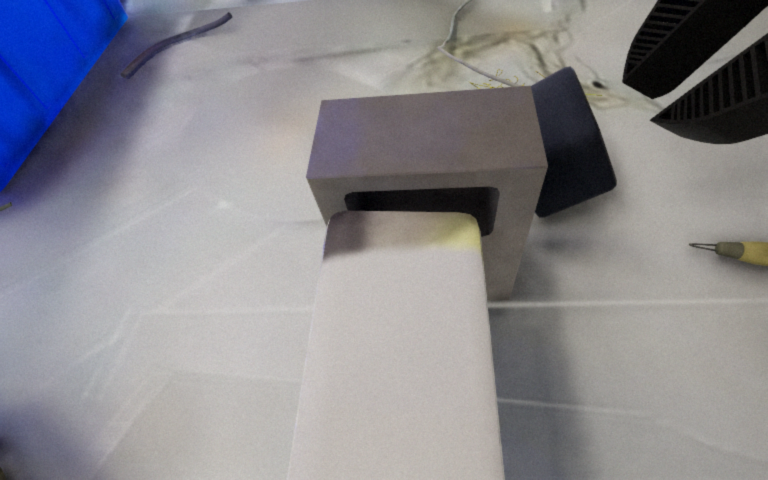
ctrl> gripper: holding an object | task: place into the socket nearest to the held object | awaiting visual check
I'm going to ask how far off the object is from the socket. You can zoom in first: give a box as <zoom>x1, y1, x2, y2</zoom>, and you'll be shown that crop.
<zoom>170, 50, 590, 470</zoom>
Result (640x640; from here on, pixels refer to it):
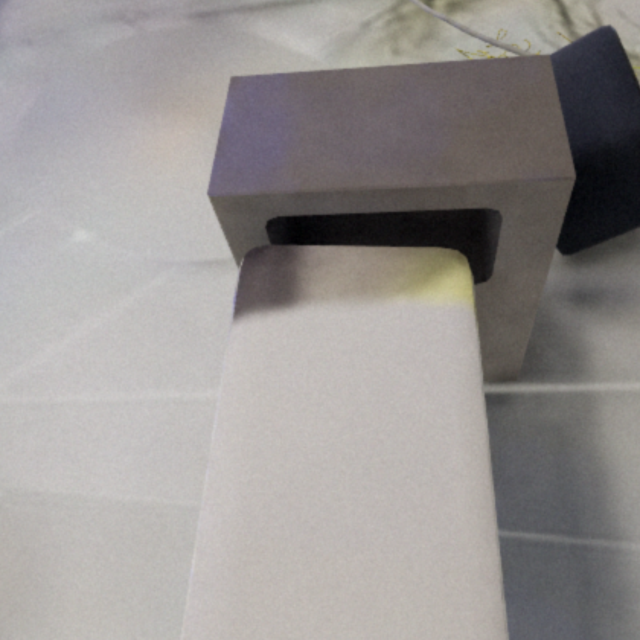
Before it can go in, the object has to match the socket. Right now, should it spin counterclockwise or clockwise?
counterclockwise
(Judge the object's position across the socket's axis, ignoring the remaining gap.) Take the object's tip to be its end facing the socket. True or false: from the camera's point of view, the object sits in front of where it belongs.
False
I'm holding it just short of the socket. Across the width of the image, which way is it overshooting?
To the left.
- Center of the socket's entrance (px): [383, 252]
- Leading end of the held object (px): [354, 275]
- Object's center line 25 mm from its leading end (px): [352, 357]
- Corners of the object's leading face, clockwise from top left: [252, 239], [461, 243], [445, 306], [264, 302]
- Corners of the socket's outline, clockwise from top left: [261, 217], [504, 207], [491, 283], [284, 289]
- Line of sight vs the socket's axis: 54°
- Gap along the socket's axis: 5.5 mm
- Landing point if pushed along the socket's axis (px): [355, 258]
